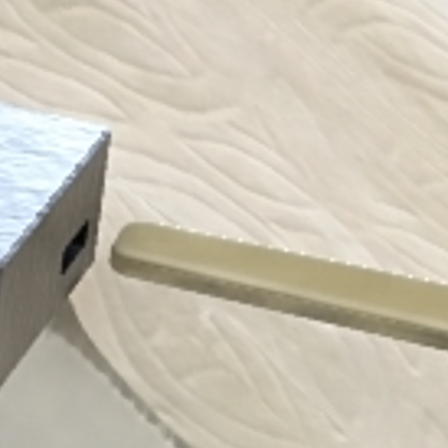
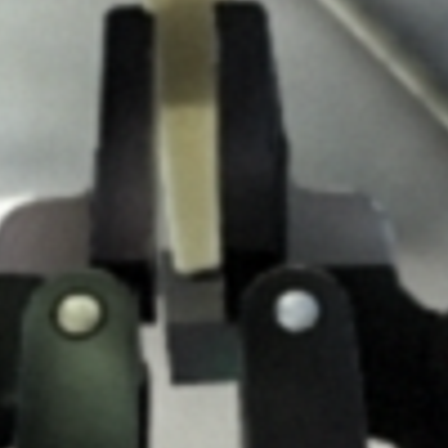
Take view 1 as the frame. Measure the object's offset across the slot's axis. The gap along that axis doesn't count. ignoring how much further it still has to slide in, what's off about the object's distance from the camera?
it's too far

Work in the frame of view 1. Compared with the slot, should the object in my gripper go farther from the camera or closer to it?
It should go closer to the camera.

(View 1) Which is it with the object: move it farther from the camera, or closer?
Move it closer to the camera, 3.2 mm.

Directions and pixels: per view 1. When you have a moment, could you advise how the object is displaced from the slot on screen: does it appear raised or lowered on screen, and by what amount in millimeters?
Raised, 1.3 mm

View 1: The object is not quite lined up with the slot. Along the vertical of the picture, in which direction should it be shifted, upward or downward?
Downward
